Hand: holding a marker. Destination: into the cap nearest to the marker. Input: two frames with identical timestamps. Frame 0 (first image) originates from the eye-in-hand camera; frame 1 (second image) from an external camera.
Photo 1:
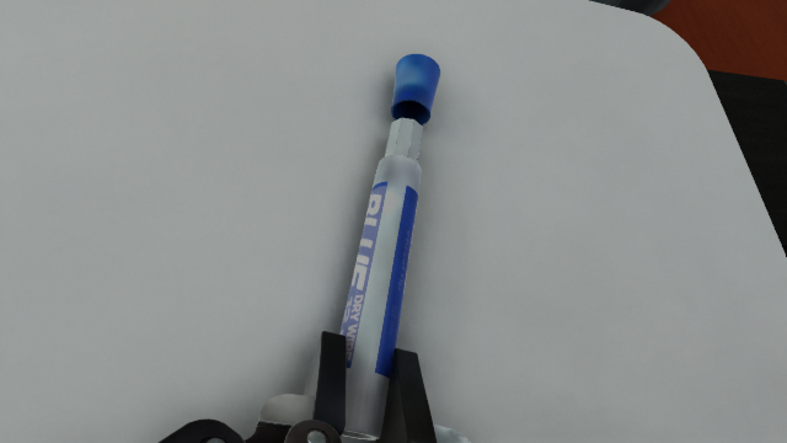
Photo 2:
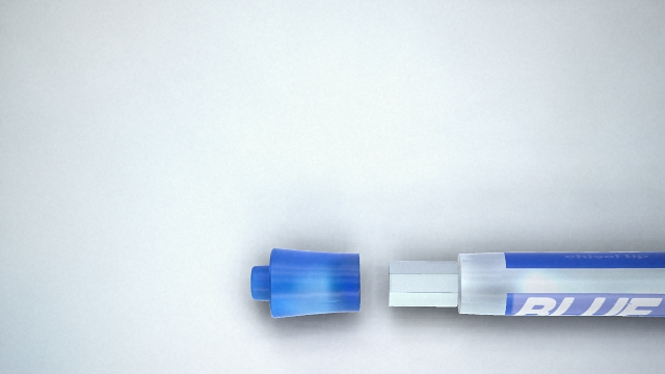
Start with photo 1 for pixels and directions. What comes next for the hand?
It's lined up and straight, so push it straight in.
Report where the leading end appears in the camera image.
(407, 128)
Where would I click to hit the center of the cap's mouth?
(410, 113)
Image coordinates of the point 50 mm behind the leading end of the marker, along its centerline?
(385, 242)
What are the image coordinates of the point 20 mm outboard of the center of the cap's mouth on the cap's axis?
(403, 153)
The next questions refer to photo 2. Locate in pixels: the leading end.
(388, 283)
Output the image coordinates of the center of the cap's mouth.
(359, 282)
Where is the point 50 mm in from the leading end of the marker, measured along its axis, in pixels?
(575, 284)
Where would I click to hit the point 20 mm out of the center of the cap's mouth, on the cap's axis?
(434, 281)
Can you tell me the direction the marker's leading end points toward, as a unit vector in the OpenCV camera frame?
[-1.00, 0.00, 0.04]
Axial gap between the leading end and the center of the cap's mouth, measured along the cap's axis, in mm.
7.9 mm
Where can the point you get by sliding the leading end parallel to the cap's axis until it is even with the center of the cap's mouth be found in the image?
(359, 283)
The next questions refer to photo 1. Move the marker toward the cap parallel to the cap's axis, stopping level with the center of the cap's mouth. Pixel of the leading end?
(409, 113)
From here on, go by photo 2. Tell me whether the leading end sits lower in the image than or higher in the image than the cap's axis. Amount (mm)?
lower, 0.4 mm
